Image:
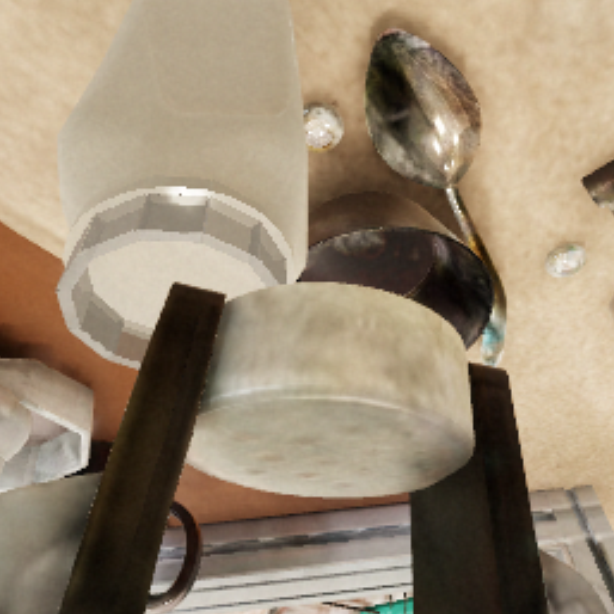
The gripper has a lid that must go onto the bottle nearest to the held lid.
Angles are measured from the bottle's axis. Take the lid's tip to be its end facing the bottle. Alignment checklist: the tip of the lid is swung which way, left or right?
right
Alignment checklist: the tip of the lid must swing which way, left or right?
left
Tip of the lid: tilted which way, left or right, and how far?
7.6° to the right
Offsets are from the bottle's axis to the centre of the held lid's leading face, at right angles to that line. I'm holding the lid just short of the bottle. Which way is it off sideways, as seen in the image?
Right.
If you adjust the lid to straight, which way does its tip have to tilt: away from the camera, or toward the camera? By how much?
Away from the camera, 10.1 degrees
